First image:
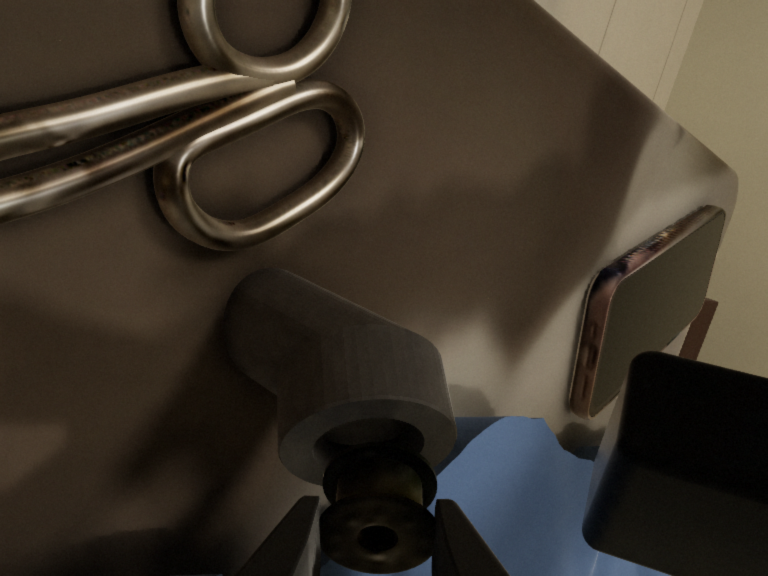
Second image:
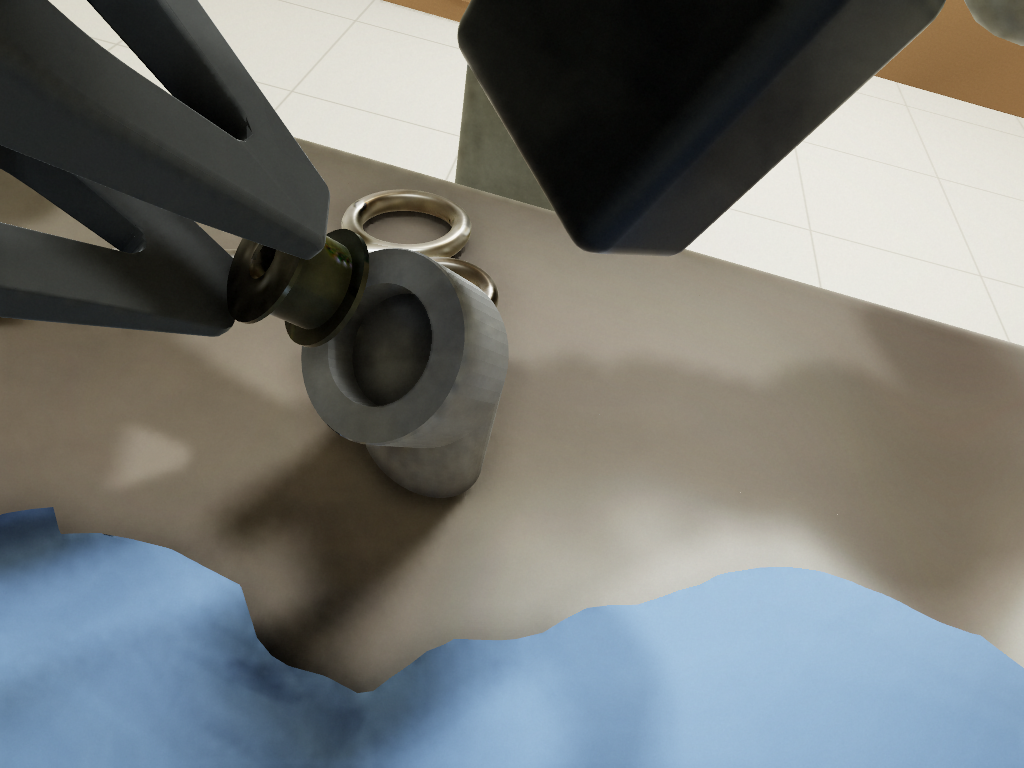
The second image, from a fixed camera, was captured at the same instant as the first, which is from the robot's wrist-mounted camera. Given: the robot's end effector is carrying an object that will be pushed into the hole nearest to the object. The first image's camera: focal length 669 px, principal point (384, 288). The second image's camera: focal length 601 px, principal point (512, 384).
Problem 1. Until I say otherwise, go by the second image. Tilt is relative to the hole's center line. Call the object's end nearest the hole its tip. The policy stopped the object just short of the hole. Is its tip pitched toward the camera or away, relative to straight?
Its tip is pitched toward the camera.

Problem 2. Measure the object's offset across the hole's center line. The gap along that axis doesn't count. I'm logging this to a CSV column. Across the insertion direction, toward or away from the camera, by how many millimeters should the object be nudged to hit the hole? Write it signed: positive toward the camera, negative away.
4.7

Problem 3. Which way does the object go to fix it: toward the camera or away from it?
Toward the camera, 4.7 mm.

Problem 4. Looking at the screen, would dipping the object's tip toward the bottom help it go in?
No

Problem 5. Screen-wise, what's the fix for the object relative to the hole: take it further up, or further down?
Take it further down on the screen.

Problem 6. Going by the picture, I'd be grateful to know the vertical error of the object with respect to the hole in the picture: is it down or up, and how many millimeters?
Up, 6.0 mm

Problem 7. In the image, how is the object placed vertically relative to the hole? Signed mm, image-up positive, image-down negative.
+6.0 mm
